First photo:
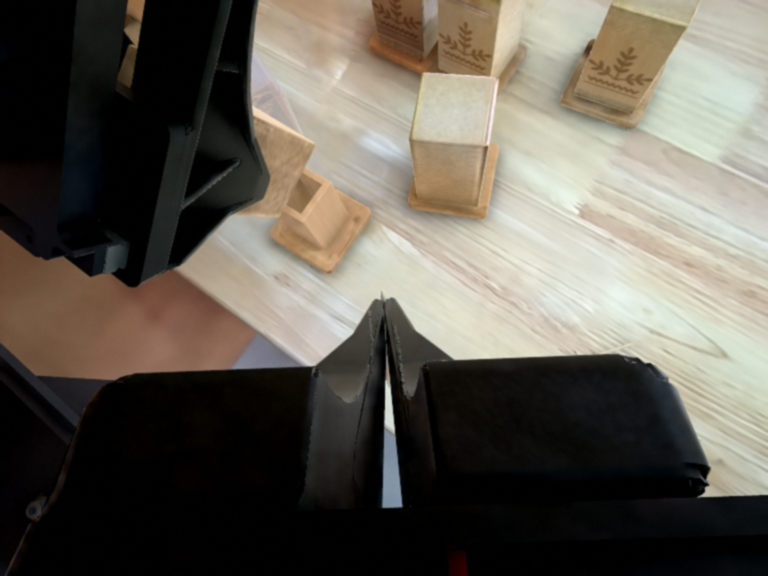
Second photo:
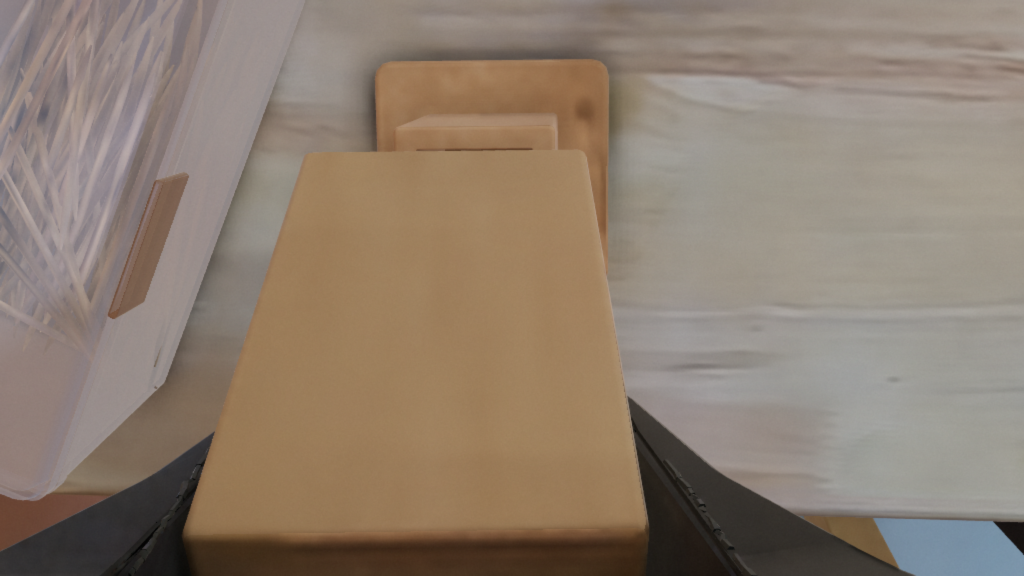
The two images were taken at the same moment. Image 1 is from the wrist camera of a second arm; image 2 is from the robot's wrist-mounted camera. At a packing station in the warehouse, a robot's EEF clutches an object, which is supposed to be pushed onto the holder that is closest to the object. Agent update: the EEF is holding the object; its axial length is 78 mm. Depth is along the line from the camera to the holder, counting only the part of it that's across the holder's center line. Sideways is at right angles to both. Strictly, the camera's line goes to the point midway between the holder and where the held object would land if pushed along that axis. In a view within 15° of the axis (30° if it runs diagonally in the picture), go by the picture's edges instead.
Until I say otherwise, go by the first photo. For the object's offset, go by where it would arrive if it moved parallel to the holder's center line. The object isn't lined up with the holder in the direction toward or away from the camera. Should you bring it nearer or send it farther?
Farther
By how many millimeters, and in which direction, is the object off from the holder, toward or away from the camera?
1.1 mm toward the camera
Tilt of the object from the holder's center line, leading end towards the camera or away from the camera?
away
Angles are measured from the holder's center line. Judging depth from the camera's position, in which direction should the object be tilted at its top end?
Away from the camera's position
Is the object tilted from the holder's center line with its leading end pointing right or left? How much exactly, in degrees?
right, 19°
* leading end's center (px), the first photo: (265, 162)
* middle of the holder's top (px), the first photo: (296, 190)
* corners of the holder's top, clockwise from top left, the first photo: (291, 158), (332, 182), (302, 223), (261, 198)
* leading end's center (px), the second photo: (450, 270)
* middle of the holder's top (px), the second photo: (475, 205)
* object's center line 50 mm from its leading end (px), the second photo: (439, 489)
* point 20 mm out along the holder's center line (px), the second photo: (466, 220)
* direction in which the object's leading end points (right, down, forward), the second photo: [-0.02, -0.54, 0.84]
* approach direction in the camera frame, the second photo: [0.05, -0.20, 0.98]
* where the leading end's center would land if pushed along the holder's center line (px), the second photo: (471, 231)
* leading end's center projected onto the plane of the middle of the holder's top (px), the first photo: (290, 196)
